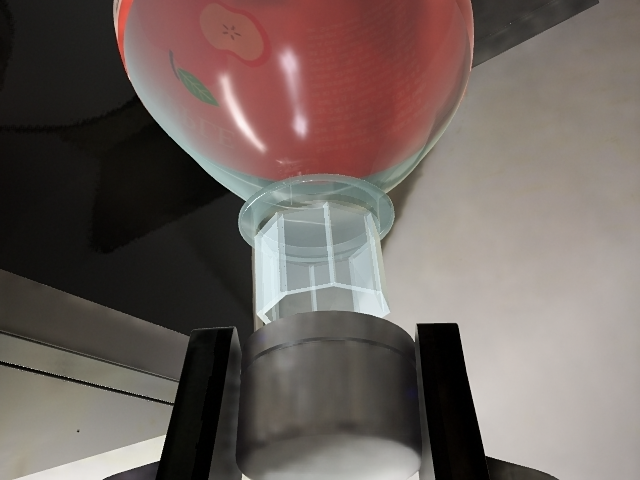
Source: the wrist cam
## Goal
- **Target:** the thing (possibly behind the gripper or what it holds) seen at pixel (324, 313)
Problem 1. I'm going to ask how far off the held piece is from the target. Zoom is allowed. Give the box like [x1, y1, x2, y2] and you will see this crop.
[200, 180, 500, 480]
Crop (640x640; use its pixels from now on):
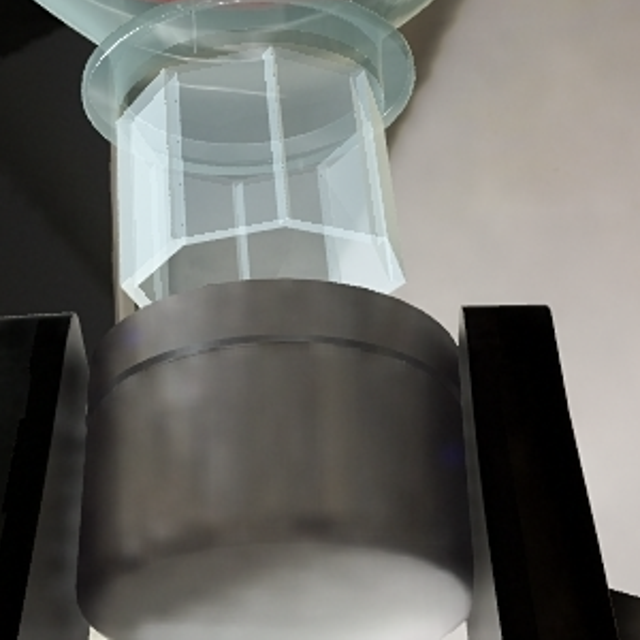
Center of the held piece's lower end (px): (275, 374)
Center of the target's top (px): (264, 284)
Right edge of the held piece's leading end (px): (461, 368)
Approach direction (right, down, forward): [-0.07, -0.86, 0.51]
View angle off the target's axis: 66 deg
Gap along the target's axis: 10 mm
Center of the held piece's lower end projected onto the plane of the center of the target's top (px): (266, 269)
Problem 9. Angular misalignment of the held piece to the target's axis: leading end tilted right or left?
Right
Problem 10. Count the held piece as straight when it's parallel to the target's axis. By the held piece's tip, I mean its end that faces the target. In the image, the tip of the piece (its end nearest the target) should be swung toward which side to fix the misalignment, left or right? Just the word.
left
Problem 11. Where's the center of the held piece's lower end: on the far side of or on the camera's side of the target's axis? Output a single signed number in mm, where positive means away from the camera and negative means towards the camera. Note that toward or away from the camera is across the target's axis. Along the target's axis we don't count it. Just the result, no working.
-3
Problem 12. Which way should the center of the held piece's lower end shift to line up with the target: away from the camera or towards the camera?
Away
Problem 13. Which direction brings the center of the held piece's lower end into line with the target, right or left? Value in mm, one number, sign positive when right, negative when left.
0
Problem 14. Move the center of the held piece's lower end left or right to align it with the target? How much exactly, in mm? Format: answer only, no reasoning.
0 mm
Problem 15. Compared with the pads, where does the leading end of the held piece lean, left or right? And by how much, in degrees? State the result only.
1 deg left
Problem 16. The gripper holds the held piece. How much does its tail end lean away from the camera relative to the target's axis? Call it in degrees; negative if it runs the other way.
-9
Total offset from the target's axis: 3 mm
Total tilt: 9 deg
